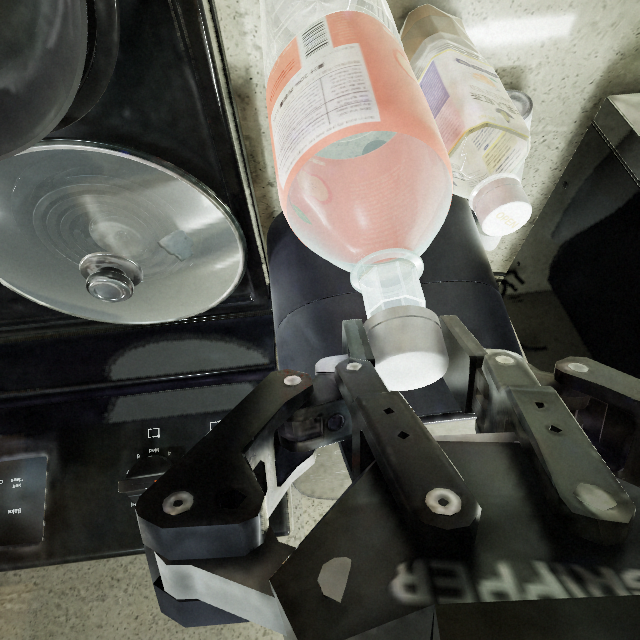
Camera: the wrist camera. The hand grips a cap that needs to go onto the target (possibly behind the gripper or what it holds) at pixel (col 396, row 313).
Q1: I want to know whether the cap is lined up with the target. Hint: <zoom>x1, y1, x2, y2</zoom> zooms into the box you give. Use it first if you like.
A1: <zoom>330, 260, 460, 390</zoom>
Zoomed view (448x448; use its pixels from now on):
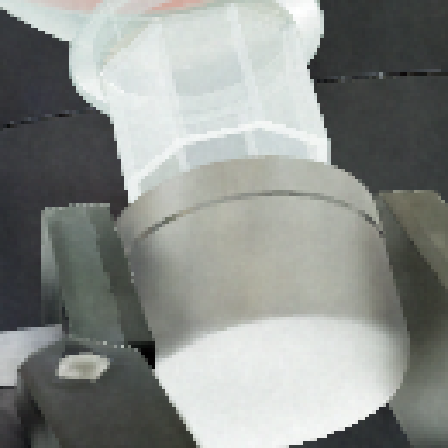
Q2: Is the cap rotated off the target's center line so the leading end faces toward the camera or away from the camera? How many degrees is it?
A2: Away, 6°
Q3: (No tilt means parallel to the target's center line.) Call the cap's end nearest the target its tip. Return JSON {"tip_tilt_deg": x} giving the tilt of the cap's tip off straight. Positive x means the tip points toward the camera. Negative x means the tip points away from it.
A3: {"tip_tilt_deg": -6}
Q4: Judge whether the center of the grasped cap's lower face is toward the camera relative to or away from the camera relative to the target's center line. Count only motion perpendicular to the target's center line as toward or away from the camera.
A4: Toward
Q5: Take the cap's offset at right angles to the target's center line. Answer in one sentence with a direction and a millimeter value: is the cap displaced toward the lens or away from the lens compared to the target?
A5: It is displaced 3 mm toward the lens.
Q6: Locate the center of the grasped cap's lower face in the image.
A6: [239, 236]
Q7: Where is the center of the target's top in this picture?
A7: [228, 183]
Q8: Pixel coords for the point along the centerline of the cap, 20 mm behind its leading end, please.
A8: [271, 387]
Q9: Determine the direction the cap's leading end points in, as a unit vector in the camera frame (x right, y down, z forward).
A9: [-0.06, -0.80, 0.60]
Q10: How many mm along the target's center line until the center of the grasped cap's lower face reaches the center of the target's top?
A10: 9 mm
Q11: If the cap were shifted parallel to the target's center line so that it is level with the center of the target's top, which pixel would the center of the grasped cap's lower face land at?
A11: [223, 171]
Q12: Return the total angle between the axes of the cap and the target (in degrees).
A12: 6°
